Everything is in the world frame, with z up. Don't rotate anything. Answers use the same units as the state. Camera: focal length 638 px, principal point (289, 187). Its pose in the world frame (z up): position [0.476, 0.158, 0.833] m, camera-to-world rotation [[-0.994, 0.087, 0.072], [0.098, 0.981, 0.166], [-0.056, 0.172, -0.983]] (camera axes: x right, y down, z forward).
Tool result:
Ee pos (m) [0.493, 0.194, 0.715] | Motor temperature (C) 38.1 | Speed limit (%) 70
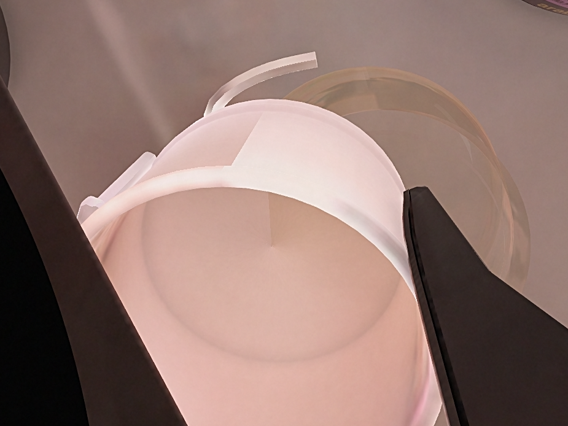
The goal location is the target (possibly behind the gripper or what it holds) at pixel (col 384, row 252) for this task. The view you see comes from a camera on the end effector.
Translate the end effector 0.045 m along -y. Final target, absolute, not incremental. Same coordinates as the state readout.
[0.493, 0.149, 0.715]

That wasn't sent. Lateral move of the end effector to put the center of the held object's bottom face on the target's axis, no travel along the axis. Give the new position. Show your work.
Now at [0.493, 0.194, 0.715]
Move by [-0.026, 0.010, 0.000]
x: 0.493 - 0.026 = 0.467
y: 0.194 + 0.010 = 0.204
z: 0.715 + 0.000 = 0.715
So: [0.467, 0.204, 0.715]
